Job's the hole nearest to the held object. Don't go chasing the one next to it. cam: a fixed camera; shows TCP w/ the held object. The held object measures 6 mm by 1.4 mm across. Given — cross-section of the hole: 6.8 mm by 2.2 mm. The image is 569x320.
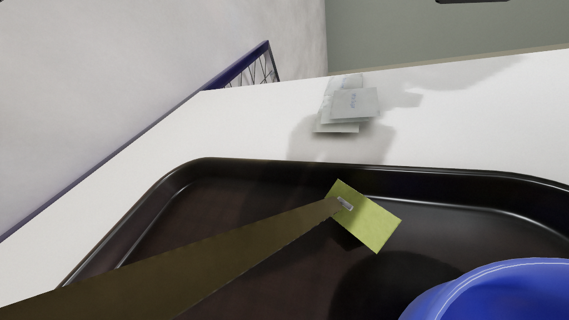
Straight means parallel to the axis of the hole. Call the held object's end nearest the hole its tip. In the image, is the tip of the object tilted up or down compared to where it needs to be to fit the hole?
up

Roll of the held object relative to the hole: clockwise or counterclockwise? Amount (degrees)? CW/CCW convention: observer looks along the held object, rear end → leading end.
19° clockwise

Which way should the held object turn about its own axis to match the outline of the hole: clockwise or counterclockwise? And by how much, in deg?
19° counterclockwise
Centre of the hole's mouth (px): (344, 203)
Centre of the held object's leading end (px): (338, 202)

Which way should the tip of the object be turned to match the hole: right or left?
Left

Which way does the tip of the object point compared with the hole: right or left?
Right

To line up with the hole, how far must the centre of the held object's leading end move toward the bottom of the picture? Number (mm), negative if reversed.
0.0

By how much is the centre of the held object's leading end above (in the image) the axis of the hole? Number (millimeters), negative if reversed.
0.0
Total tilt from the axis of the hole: 11°
